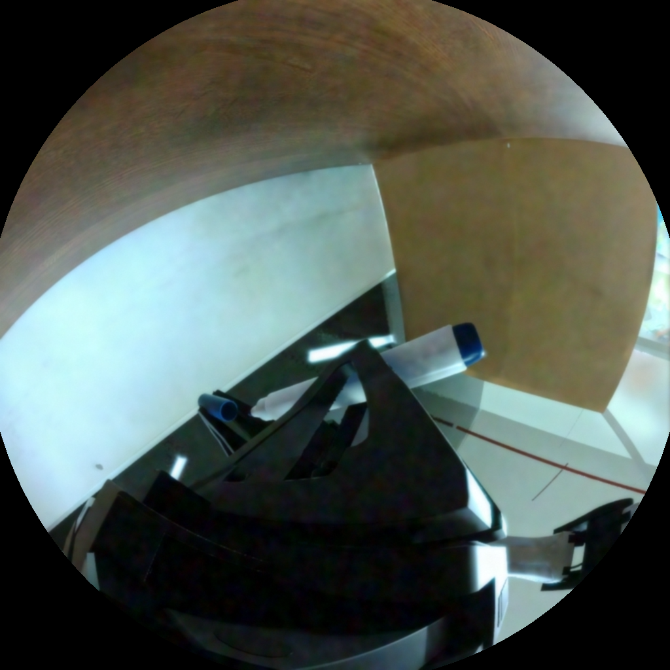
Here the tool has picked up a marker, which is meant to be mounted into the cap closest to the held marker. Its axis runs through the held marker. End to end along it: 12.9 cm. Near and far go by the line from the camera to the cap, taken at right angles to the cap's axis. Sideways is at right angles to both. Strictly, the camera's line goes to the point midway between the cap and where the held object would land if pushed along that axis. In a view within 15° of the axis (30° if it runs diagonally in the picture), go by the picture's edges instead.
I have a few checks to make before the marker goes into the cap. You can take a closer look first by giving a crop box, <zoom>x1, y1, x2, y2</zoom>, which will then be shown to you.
<zoom>210, 360, 310, 460</zoom>
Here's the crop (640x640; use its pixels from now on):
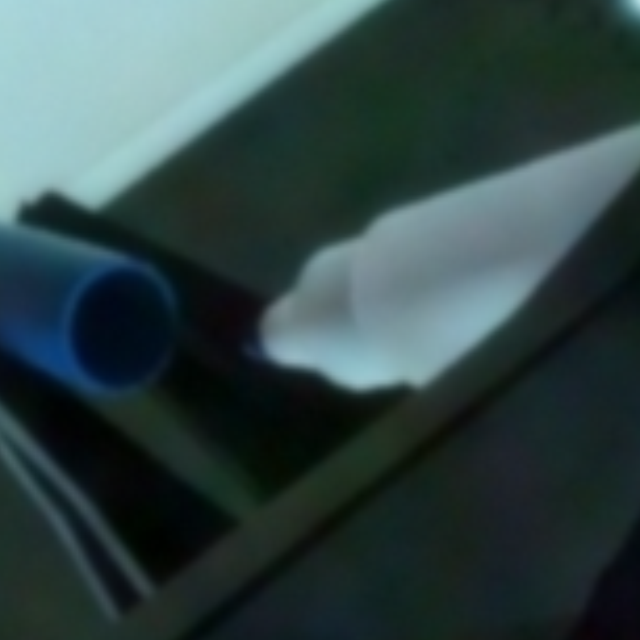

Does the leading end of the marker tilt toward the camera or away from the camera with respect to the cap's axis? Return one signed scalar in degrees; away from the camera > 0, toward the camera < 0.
9

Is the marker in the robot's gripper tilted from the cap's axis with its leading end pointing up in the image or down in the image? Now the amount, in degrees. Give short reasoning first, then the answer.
Leading end at (250, 342)
30 mm back along its center line: (442, 293)
If it were straight, that would be at (465, 407)
The difference has a component of 101.4 px up in the image
At about 11.79 px/mm, that's 101.4 / 11.79 = 8.6 mm
Its tail end leans asin(8.6 / 30) = 17° that way, so its leading end points down in the image
Final answer: Down, 17 degrees

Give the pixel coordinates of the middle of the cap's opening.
(121, 328)

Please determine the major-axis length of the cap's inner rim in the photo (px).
122 px

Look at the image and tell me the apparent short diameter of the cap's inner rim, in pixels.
102 px

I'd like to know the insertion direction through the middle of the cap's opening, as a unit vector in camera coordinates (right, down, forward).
[-0.84, 0.04, 0.55]

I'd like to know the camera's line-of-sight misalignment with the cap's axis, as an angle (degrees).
34 degrees

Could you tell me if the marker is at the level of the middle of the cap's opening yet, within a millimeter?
No

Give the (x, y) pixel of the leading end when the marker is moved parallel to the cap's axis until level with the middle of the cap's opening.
(122, 299)
